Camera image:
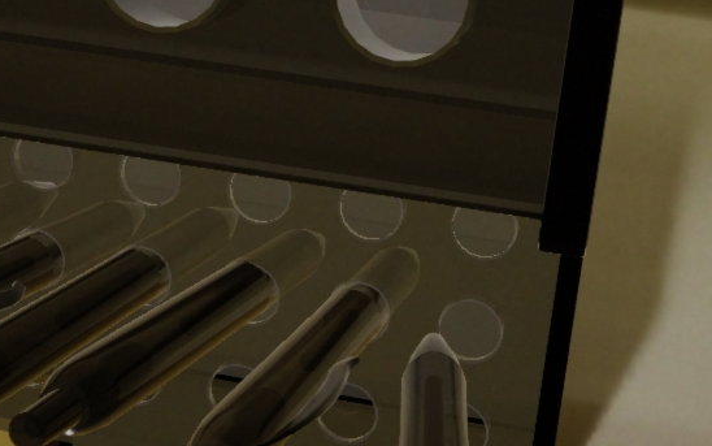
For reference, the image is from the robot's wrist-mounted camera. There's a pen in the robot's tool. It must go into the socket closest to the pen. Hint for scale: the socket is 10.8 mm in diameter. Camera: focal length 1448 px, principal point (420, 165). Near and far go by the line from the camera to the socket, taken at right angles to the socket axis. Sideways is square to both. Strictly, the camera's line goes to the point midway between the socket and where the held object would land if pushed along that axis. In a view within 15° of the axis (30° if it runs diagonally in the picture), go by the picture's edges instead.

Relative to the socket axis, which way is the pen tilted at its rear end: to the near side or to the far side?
Far side
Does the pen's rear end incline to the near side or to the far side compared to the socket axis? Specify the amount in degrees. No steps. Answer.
Far side, 5°
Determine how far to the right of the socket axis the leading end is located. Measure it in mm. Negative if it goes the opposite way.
-5.3
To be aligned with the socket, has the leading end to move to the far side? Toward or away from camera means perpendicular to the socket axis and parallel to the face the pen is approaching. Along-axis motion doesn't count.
No
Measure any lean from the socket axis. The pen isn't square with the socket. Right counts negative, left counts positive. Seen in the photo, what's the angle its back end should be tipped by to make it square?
10°
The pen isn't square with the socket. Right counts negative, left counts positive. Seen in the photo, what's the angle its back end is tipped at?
-10°
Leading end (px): (433, 340)
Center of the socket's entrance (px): (469, 331)
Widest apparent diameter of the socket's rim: 61 px
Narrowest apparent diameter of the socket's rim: 58 px
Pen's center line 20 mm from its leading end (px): (433, 391)
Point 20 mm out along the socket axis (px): (457, 364)
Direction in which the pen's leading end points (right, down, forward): [0.01, -0.30, 0.95]
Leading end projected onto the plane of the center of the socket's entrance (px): (438, 330)
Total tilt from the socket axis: 11°
